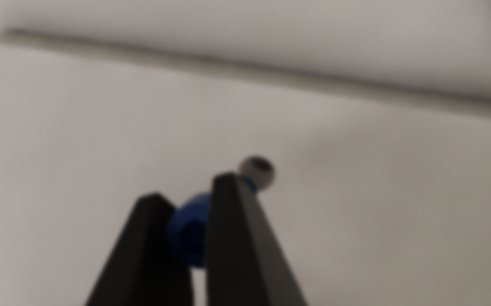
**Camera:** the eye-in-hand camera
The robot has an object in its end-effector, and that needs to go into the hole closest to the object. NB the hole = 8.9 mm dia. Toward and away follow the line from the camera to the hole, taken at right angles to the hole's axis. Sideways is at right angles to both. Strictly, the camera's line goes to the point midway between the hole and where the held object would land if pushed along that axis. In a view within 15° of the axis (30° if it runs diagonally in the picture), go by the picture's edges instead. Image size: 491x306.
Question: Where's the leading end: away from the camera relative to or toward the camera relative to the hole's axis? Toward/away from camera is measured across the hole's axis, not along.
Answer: toward
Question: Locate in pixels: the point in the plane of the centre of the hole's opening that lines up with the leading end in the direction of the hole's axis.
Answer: (255, 162)
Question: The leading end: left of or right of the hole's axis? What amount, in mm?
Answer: left, 1.5 mm
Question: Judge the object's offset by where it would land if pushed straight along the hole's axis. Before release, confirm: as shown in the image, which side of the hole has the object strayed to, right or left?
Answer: Left
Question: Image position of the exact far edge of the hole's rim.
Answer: (248, 188)
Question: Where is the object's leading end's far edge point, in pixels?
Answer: (230, 207)
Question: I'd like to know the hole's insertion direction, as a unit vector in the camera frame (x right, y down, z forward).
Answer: [0.28, -0.35, 0.89]
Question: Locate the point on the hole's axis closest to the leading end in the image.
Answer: (239, 205)
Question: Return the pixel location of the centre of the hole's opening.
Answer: (256, 174)
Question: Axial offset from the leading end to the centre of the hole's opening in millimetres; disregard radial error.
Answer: 19.4 mm
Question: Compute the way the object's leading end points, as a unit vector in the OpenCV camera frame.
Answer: [0.34, -0.27, 0.90]
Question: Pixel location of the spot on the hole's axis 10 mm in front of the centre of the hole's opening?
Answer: (248, 189)
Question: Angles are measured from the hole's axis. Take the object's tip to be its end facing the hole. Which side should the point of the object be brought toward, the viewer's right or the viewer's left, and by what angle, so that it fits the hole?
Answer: The viewer's left, 5°
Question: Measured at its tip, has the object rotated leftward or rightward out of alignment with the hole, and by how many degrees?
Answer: Rightward, 5°
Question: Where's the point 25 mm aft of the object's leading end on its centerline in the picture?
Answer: (203, 232)
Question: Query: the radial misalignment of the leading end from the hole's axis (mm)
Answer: 3.1 mm
